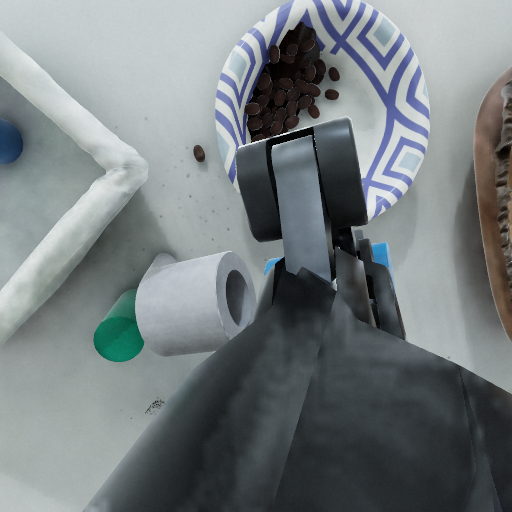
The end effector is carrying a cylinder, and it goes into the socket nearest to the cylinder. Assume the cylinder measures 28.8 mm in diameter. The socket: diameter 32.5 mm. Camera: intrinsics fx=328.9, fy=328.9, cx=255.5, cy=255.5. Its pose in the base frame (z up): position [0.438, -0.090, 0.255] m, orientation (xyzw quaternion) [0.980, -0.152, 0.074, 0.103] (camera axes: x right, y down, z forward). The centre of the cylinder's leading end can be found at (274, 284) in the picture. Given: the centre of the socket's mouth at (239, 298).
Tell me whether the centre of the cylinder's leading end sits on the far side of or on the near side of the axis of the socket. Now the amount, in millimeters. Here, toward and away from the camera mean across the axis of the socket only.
4 mm to the far side
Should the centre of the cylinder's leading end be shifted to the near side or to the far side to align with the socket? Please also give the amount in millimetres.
4 mm to the near side
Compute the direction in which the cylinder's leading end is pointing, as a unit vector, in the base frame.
[-0.84, 0.03, -0.54]
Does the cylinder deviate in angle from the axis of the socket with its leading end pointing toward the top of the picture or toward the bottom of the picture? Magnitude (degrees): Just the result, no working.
3.6 degrees up
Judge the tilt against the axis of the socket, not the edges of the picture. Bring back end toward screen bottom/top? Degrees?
Toward screen top, 3.6°
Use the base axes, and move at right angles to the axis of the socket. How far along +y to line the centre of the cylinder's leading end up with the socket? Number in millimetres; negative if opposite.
-2
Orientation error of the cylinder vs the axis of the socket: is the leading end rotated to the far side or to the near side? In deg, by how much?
5.1 degrees to the far side
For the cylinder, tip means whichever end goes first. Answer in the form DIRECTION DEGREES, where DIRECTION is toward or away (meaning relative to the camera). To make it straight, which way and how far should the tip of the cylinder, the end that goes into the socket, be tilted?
toward 5.1
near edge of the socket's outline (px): (226, 300)
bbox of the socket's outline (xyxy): [225, 269, 250, 327]
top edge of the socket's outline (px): (234, 269)
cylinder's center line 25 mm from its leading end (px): (319, 279)
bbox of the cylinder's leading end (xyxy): [263, 258, 284, 310]
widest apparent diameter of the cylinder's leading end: 52 px
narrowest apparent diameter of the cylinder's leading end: 20 px
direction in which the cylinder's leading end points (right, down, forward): [-0.90, 0.14, 0.42]
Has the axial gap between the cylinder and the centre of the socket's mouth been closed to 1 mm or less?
no
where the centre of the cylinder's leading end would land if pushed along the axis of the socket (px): (240, 290)
